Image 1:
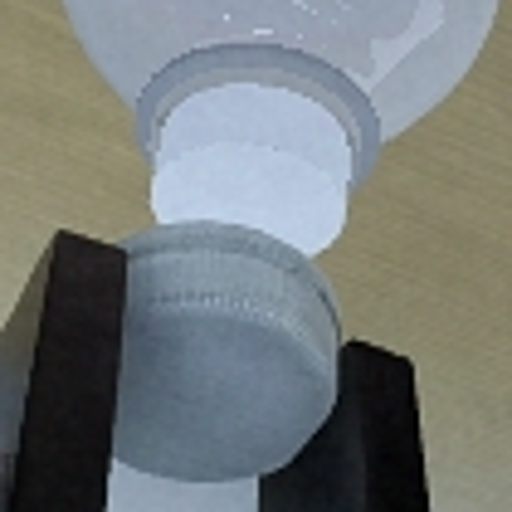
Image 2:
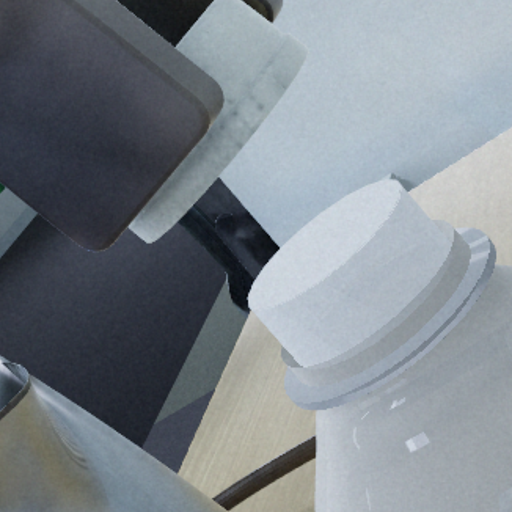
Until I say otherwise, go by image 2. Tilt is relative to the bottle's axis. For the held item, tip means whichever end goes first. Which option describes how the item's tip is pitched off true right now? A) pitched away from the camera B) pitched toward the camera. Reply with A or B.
B
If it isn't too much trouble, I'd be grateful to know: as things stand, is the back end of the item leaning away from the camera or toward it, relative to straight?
Away
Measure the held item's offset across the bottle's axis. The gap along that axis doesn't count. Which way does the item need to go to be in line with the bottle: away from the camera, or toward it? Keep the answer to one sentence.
It needs to go away from the camera.
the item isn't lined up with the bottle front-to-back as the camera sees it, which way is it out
forward, toward the camera
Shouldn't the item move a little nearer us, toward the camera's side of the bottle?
No
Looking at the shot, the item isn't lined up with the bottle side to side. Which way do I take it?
Right
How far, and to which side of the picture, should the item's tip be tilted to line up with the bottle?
10° to the left
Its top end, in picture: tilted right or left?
left
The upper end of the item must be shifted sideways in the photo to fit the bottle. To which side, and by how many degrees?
Right, 10°
